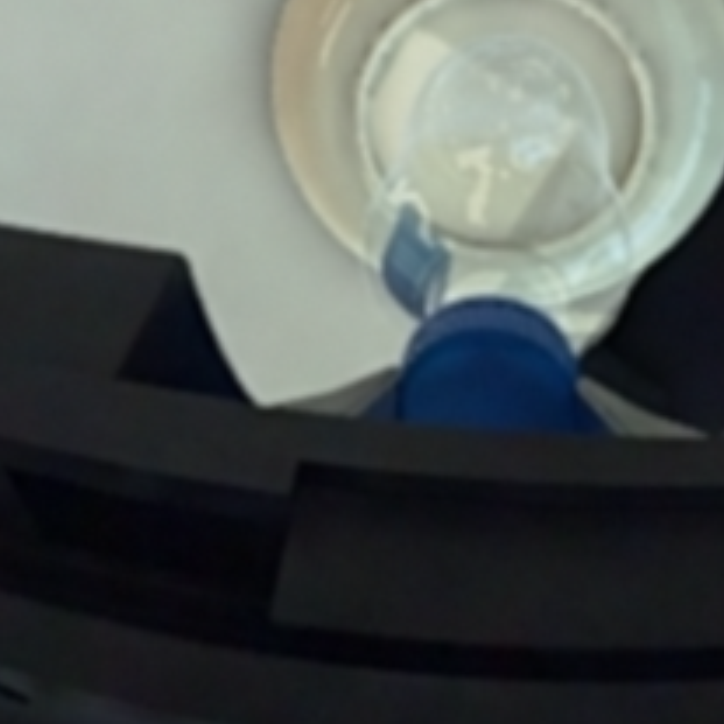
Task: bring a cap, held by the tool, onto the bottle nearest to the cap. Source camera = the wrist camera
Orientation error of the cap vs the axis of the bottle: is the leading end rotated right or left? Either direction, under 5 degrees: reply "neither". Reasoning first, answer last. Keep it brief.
Leading end at [489, 373]
10 mm back along its center line: [486, 399]
If it were straight, that would be at [487, 406]
The difference has a component of 0.8 px left
At about 5.83 px/mm, that's 0.8 / 5.83 = 0.1 mm
Its tail end leans asin(0.1 / 10) = 1° that way, so its leading end points right
=> neither
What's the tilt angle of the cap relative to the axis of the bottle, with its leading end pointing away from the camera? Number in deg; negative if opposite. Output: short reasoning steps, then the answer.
If it were straight, the cap would be seen about 35° from end-on
It's seen about 27° from end-on
Its tail end leans 35 - 27 = 8° toward the camera, so its leading end points away from the camera
=> +8
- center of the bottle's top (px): [489, 350]
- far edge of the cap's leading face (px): [483, 447]
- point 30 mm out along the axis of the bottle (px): [482, 448]
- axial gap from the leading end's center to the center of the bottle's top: 11.1 mm
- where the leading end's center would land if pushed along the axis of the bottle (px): [491, 341]
